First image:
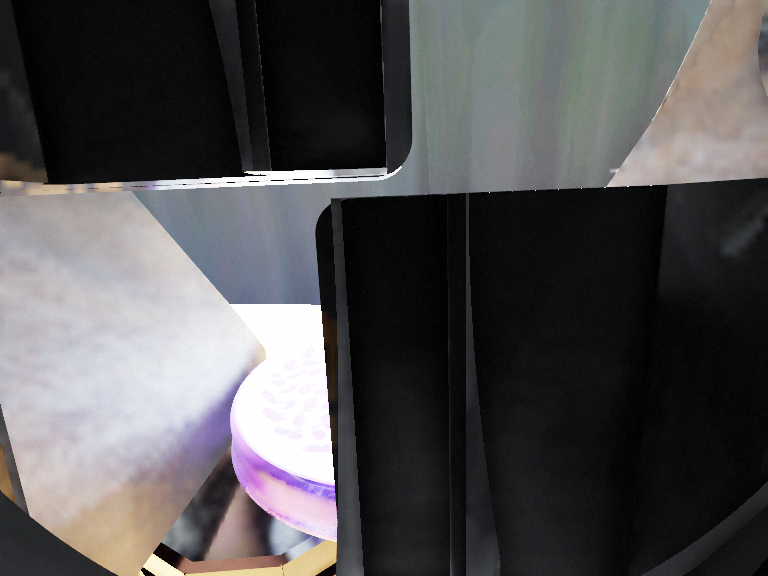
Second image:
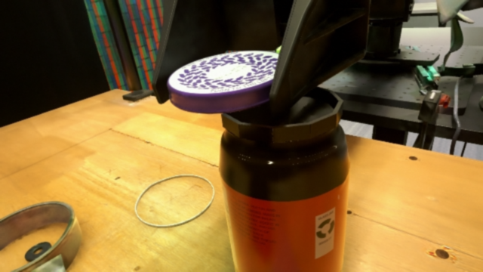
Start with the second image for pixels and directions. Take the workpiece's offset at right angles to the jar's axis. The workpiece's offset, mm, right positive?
-24.1 mm
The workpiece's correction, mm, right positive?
24.1 mm
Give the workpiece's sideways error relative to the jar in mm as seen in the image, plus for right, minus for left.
-24.1 mm
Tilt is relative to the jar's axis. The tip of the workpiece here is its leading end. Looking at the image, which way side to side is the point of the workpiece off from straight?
Right
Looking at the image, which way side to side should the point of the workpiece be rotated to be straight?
Left
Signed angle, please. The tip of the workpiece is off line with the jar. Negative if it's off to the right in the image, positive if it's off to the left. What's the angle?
-2°
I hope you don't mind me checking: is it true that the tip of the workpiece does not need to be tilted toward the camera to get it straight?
No
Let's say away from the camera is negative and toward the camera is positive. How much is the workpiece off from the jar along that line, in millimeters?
-13.5 mm
